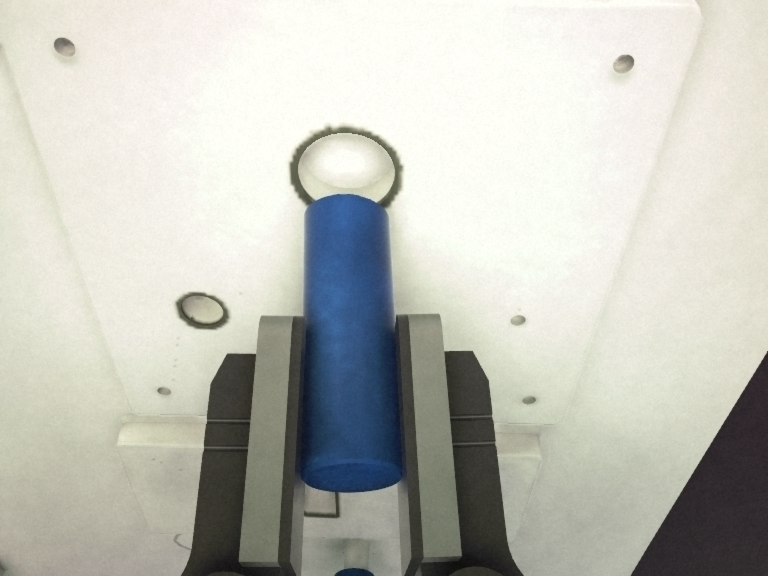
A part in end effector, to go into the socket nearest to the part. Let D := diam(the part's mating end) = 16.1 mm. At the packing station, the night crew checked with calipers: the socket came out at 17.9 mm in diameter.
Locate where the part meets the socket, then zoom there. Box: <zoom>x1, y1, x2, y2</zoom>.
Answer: <zoom>170, 50, 620, 500</zoom>
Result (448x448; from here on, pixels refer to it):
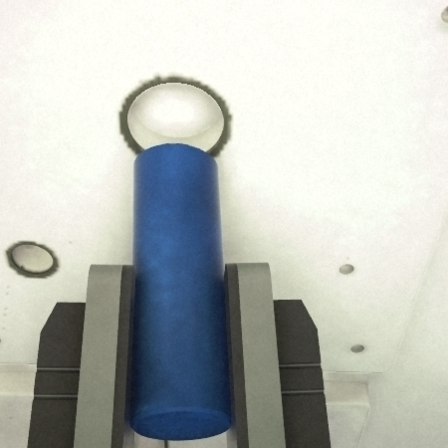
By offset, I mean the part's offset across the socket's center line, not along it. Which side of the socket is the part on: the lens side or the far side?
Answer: the far side
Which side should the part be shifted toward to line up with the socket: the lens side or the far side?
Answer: the lens side
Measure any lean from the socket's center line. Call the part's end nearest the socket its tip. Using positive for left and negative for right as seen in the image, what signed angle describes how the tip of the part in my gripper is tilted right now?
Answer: 4°
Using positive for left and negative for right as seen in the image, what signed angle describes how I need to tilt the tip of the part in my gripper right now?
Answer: -4°
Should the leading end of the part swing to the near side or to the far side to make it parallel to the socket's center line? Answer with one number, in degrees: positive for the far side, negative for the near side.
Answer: 14
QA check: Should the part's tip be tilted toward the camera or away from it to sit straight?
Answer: The tip should be tilted 14° away from the camera.
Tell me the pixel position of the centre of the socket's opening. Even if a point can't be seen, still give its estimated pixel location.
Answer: (175, 125)
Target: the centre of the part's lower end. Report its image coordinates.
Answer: (176, 166)
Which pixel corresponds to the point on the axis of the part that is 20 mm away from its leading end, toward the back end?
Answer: (177, 260)
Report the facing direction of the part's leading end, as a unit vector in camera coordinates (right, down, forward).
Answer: [-0.04, -0.86, 0.52]
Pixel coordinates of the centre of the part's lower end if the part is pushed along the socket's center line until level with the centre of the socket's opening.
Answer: (177, 150)
